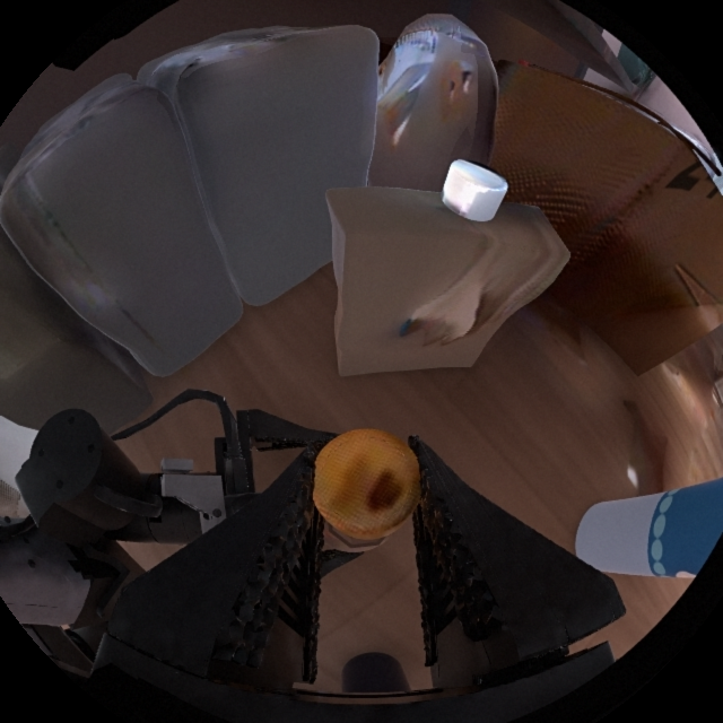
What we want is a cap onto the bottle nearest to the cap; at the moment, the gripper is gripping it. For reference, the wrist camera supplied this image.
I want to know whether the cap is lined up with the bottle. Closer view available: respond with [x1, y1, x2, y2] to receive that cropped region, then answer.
[300, 390, 480, 570]
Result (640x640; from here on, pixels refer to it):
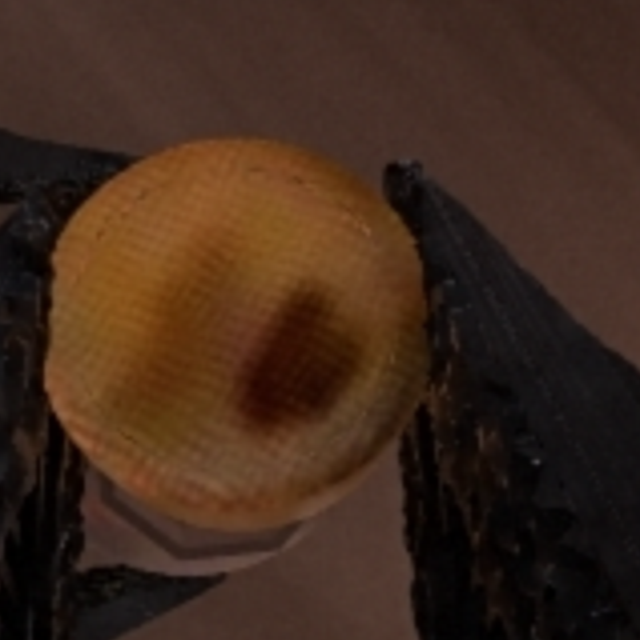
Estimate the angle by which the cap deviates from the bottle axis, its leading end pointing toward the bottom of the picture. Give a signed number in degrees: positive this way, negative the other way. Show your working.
Leading end at [239, 366]
10 mm back along its center line: [236, 341]
If it were straight, that would be at [250, 369]
The difference has a component of 27.9 px toward the top of the picture
At about 11.39 px/mm, that's 27.9 / 11.39 = 2.4 mm
Its back end leans asin(2.4 / 10) = 14° that way, so its leading end points toward the bottom of the picture
Answer: 14
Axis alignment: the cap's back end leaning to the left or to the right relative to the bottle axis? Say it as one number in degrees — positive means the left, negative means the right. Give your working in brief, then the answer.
Leading end at [239, 366]
10 mm back along its center line: [236, 341]
If it were straight, that would be at [250, 369]
The difference has a component of 12.7 px to the left
At about 11.78 px/mm, that's 12.7 / 11.78 = 1.1 mm
Its back end leans asin(1.1 / 10) = 6° that way, so its leading end points to the right
Answer: 6
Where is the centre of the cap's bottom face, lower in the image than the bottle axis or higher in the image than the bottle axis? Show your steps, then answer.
Leading end at [239, 366], bottle at [216, 443]
Gap along the axis ≈ 9.8 mm
Pushed straight on, it lands at [231, 364]
Its miss has a component of 79.3 px toward the top of the picture
Scale that way ≈ 9.36 px/mm
Offset = 79.3 / 9.36 = 8.5 mm
Answer: higher
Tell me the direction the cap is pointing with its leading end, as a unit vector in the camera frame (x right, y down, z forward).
[0.04, 0.62, 0.79]
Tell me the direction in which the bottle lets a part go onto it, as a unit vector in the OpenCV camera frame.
[-0.07, 0.41, 0.91]
